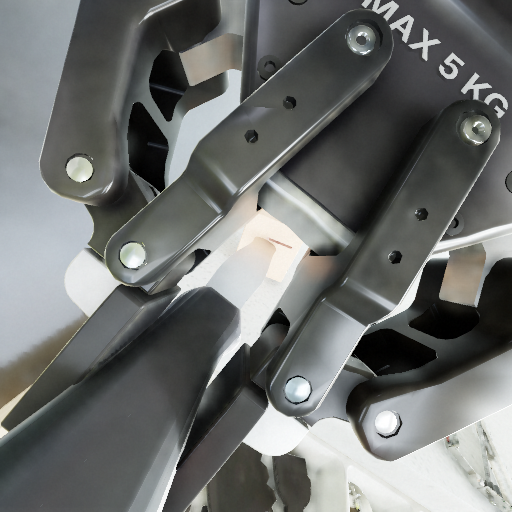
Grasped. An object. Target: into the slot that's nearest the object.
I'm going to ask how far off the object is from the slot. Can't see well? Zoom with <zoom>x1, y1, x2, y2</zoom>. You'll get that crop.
<zoom>200, 230, 300, 330</zoom>
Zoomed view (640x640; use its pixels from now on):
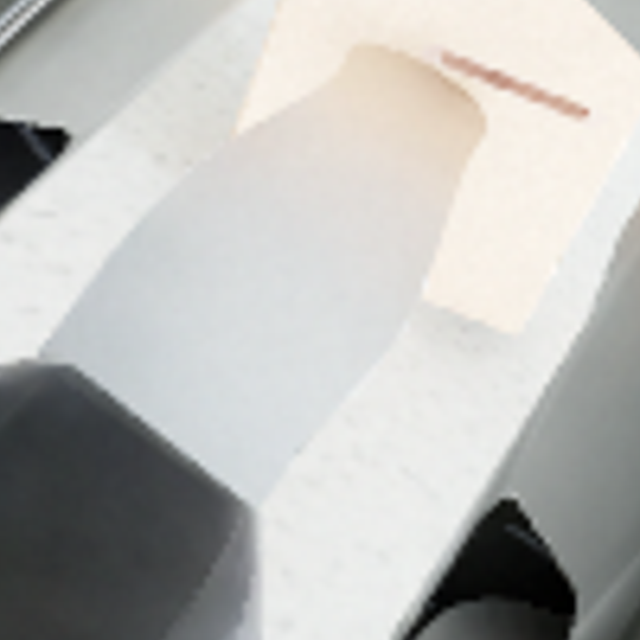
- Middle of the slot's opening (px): [514, 85]
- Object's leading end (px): [433, 70]
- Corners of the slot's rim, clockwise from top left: [443, 48], [591, 108], [583, 122], [436, 63]
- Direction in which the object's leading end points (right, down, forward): [0.19, -0.26, 0.95]
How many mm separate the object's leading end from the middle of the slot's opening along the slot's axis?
Hard to tell from this far: roughly 0 to 7 mm. A closer look would help.
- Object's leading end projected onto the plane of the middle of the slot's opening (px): [434, 68]
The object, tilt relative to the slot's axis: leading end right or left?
Right
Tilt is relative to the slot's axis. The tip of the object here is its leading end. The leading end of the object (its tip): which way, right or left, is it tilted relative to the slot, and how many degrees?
Right, 3°
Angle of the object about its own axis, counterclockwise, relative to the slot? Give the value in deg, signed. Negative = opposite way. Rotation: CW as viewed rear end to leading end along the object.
-8
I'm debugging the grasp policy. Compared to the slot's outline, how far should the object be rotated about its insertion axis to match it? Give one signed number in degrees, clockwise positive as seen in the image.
-8°
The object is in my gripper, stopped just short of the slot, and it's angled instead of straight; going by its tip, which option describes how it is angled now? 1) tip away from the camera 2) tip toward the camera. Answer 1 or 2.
1
